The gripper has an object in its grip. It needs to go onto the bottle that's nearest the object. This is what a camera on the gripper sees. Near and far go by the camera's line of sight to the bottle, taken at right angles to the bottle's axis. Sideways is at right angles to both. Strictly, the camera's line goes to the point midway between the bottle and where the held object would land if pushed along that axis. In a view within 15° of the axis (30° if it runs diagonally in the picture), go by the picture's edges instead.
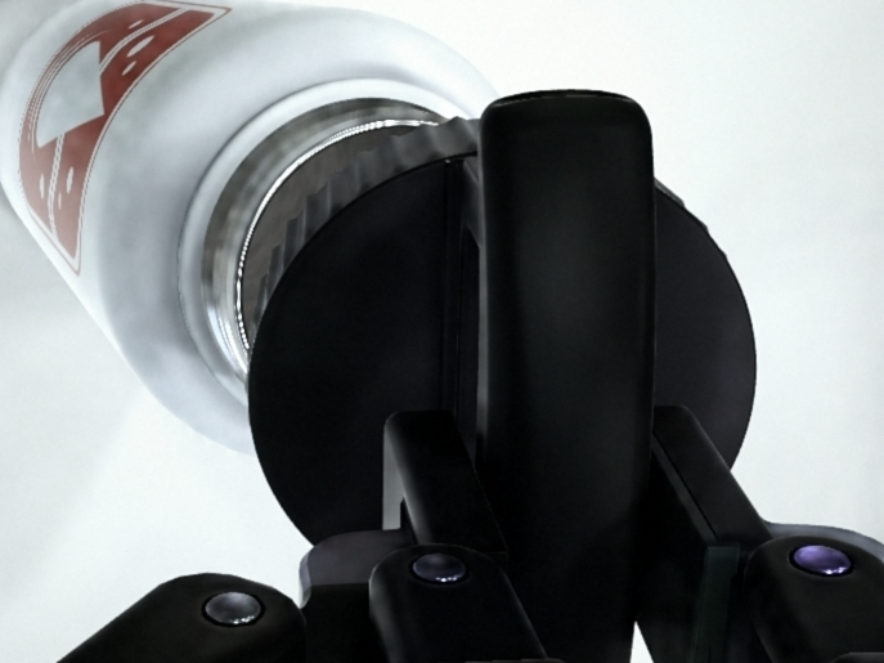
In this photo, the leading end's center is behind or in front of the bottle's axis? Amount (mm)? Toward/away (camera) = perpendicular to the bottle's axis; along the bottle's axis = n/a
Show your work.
Leading end at [478, 338], bottle at [392, 284]
Gap along the axis ≈ 36.5 mm
Pushed straight on, it lands at [391, 286]
Its miss has a component of 0.7 px toward the viewer
Scale that way ≈ 5.27 px/mm
Offset = 0.7 / 5.27 = 0.1 mm
Final answer: 0.1 mm in front
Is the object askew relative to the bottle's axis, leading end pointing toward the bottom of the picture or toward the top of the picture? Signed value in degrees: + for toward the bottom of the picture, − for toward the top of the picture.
-14
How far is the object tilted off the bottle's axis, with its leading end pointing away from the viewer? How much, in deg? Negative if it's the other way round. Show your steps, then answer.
Leading end at [478, 338]
50 mm back along its center line: [534, 491]
If it were straight, that would be at [655, 444]
The difference has a component of 65.2 px toward the viewer
At about 7.2 px/mm, that's 65.2 / 7.2 = 9.1 mm
Its back end leans asin(9.1 / 50) = 10° that way, so its leading end points away from the viewer
Final answer: 10
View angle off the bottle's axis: 25°
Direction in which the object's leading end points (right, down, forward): [0.03, -0.39, 0.92]
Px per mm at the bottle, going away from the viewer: 5.3
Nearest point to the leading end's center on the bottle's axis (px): [480, 336]
